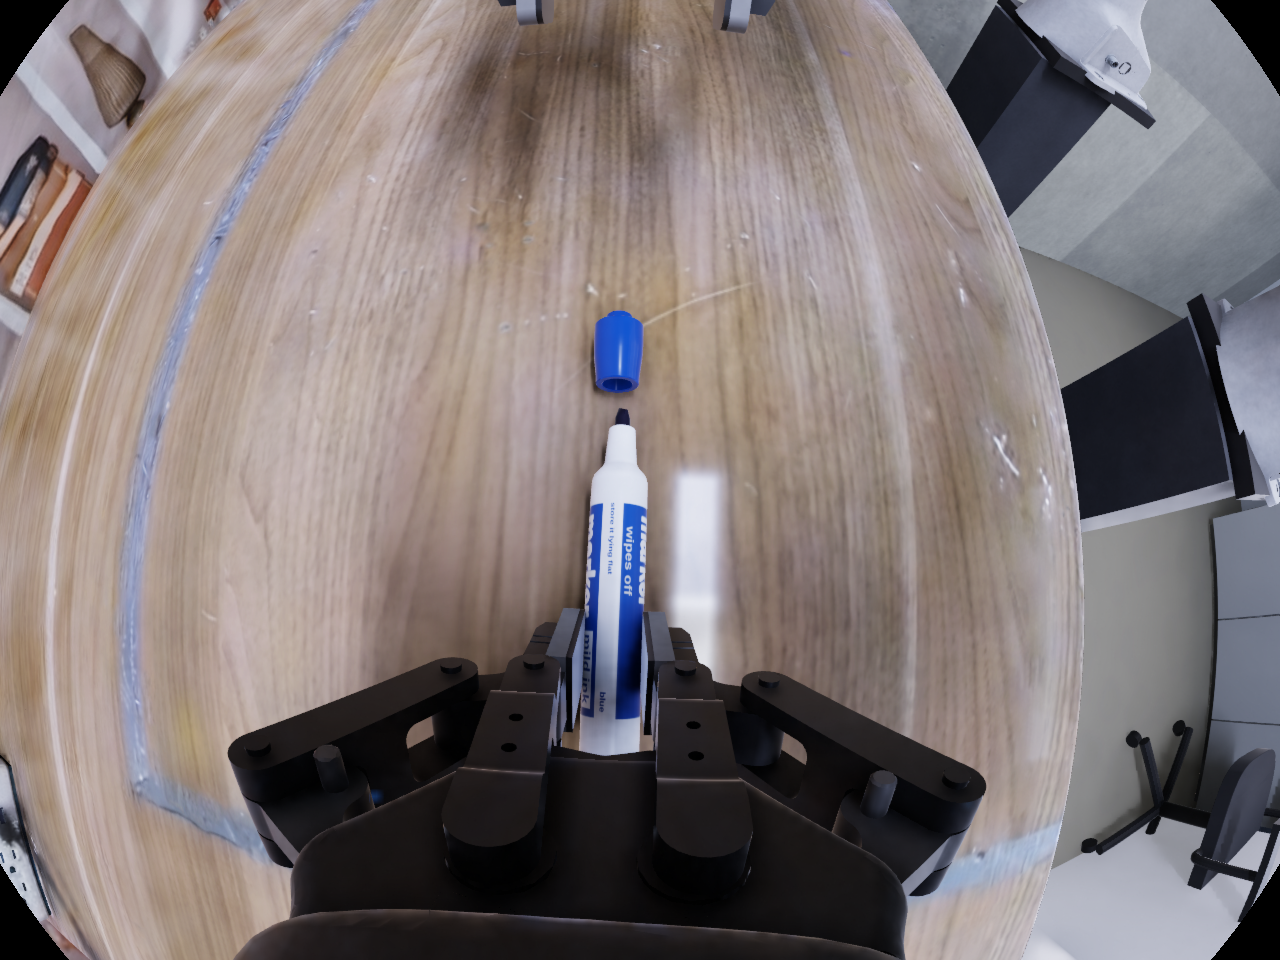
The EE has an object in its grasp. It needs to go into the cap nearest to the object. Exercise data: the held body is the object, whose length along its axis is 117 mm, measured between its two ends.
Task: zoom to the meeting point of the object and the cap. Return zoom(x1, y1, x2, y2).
zoom(540, 370, 690, 520)
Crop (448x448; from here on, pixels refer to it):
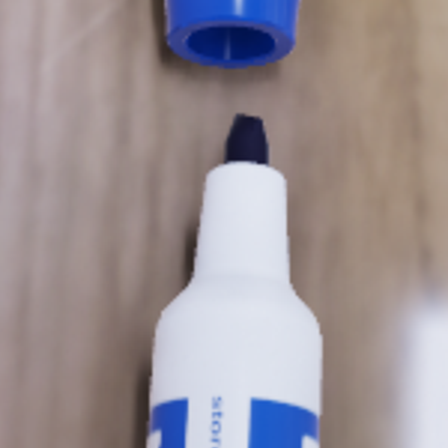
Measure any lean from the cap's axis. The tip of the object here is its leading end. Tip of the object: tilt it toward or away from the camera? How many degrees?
Toward, 4°
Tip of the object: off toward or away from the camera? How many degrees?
Away, 4°
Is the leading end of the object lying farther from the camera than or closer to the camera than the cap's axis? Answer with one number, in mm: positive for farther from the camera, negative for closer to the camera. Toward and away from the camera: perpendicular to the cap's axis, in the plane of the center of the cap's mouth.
-3
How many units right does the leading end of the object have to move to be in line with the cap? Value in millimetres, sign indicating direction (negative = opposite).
-2
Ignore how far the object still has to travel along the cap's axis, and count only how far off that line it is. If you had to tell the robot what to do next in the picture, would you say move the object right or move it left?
I'd say move it left.
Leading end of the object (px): [244, 109]
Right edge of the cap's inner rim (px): [276, 45]
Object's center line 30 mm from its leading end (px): [231, 361]
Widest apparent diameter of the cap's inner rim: 89 px
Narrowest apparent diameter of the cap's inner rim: 35 px
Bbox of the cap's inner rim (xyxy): [186, 27, 275, 61]
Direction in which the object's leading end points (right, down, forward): [0.03, -0.96, 0.29]
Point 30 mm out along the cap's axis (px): [224, 289]
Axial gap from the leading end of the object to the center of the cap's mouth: 10 mm
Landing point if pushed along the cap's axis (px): [246, 33]
